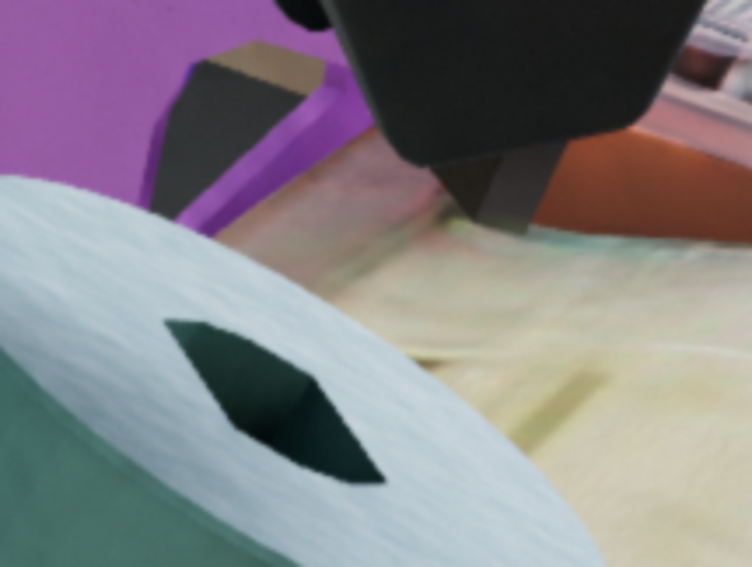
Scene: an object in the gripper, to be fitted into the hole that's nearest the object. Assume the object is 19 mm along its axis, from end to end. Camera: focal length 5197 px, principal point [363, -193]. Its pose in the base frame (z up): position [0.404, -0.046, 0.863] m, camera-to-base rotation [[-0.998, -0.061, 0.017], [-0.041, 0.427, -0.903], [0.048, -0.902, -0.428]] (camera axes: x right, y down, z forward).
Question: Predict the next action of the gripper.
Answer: Swing the object's back end 7 deg to the right and 4 deg further from the camera, pivoting on its leading end. Move the object 1 mm to the left and 2 mm nearer to the camera. Then push it straight in.

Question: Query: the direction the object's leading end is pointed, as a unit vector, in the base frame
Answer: [0.34, 0.15, -0.93]

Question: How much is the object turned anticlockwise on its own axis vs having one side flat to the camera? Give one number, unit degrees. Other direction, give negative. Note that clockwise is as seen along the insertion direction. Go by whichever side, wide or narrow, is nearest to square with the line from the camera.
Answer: 33

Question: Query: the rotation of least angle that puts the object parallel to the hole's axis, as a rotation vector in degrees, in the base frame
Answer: [3, -8, 0]

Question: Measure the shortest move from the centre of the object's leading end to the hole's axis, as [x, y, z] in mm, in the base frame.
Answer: [1.2, 1.3, 0.9]

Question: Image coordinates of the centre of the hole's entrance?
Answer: [274, 401]

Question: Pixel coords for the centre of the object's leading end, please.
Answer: [446, 163]

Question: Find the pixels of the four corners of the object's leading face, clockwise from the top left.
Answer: [369, 94], [420, 106], [525, 235], [473, 223]

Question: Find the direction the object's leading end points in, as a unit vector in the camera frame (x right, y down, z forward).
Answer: [-0.39, 0.88, 0.26]

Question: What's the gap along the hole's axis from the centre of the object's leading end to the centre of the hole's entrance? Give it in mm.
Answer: 16 mm

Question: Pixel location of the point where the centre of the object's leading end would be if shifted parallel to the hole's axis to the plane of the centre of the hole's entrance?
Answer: [296, 404]

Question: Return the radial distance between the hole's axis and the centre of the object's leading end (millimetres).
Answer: 2
